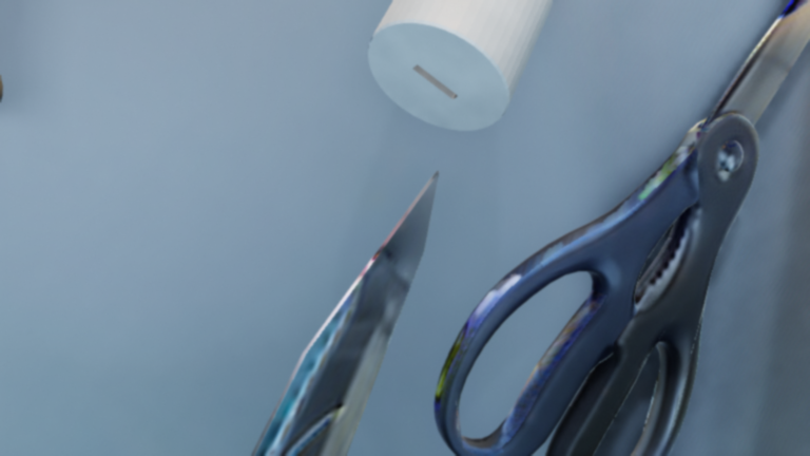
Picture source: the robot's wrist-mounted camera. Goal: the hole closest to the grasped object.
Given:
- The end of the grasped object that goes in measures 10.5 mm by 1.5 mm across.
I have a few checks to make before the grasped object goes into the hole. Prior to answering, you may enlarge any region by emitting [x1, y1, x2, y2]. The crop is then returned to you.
[270, 0, 590, 320]
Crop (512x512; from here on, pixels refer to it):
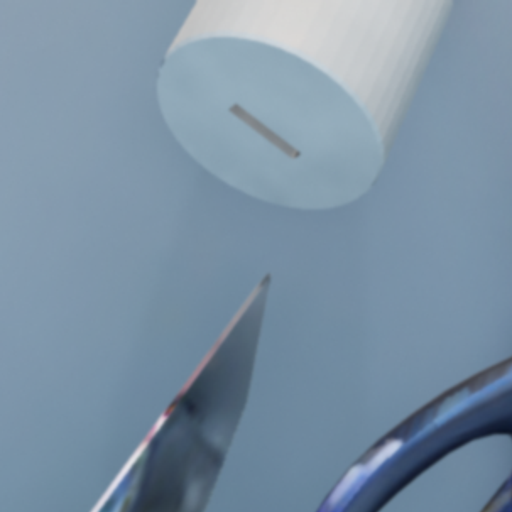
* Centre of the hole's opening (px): [265, 131]
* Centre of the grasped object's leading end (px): [268, 273]
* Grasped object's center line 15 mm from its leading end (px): [224, 372]
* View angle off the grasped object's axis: 67 degrees
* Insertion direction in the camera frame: [0.40, -0.85, 0.35]
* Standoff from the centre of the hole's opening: 16 mm
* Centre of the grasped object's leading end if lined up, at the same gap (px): [216, 226]
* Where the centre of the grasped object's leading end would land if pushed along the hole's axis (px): [312, 180]
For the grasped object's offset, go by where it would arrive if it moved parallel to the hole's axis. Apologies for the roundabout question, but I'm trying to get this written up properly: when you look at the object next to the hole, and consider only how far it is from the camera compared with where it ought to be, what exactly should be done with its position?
Move it closer to the camera
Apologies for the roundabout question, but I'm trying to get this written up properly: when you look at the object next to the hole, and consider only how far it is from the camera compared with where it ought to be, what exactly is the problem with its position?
It's too far from the camera
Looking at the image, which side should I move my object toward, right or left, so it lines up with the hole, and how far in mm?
Left, 9 mm
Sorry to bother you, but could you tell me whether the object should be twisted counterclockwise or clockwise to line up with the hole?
Counterclockwise
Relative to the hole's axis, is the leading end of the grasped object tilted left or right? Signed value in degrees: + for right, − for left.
-1
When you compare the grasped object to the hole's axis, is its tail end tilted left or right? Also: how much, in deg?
1 degree right
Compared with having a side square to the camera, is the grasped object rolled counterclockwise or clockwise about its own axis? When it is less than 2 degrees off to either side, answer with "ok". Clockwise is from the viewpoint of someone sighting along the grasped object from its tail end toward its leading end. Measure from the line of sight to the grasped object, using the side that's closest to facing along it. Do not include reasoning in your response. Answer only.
Clockwise
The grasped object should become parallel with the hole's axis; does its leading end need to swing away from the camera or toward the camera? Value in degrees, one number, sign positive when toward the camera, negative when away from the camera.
-4
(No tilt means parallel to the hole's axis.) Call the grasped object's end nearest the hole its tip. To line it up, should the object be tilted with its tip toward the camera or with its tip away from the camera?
Tilt it 4° with its tip away from the camera.
